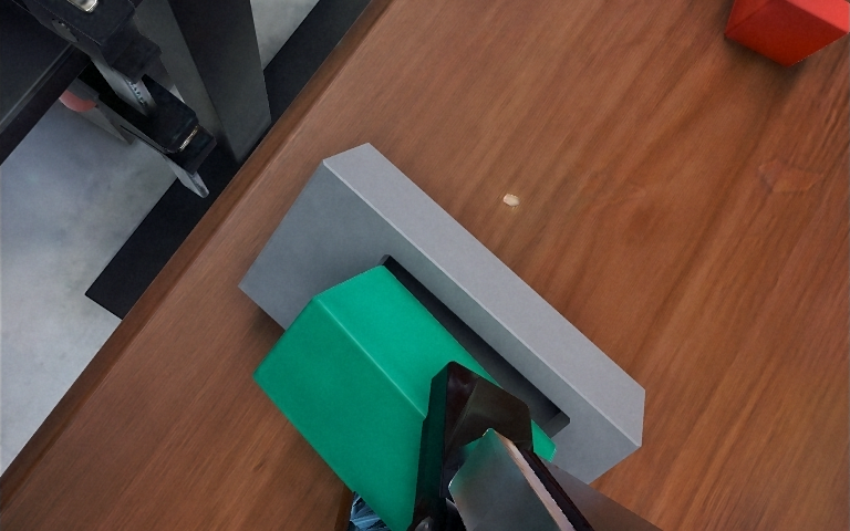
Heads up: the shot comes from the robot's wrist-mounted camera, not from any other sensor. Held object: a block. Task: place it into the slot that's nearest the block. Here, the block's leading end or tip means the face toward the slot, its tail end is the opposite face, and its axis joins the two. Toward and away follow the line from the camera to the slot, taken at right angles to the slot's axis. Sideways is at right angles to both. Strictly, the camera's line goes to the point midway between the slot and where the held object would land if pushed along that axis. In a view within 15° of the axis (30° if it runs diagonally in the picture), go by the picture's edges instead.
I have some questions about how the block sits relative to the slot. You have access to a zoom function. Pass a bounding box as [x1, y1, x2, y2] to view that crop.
[240, 151, 620, 531]
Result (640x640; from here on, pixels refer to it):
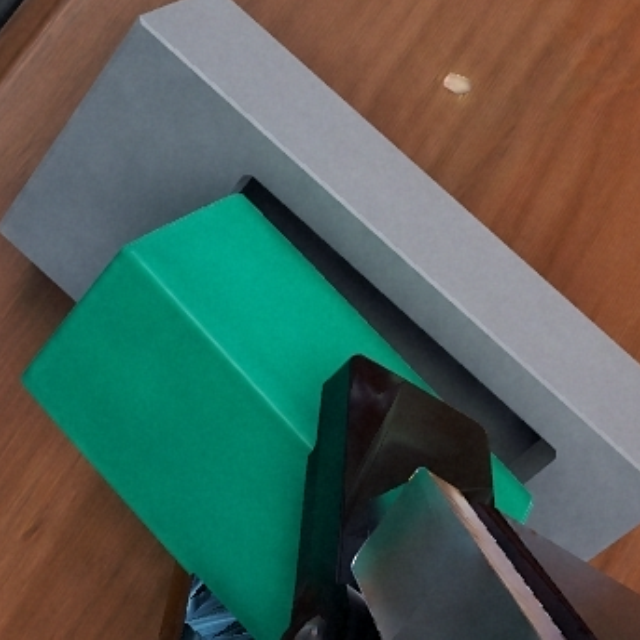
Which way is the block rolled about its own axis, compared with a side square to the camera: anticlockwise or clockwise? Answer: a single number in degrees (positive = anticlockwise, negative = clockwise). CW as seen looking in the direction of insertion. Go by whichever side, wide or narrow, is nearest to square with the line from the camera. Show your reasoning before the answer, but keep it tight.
Across its leading end, its midline runs from [187, 250] to [472, 553]
Square to the camera, that would run from [189, 248] to [469, 555]
So it's rolled about 1° anticlockwise
Answer: 1
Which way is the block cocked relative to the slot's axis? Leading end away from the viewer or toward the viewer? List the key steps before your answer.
If it were straight, the block would be seen about 36° from end-on
It's seen about 34° from end-on
Its tail end leans 36 - 34 = 2° toward the viewer, so its leading end points away from the viewer
Answer: away
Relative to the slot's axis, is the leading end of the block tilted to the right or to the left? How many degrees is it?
7 degrees right
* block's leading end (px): [325, 397]
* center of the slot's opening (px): [342, 371]
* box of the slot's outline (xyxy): [143, 170, 562, 559]
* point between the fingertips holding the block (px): [328, 474]
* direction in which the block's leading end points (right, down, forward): [0.43, -0.22, 0.88]
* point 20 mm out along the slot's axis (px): [295, 442]
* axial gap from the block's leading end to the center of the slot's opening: 7.4 mm
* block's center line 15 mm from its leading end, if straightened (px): [288, 453]
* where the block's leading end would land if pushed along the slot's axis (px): [341, 373]
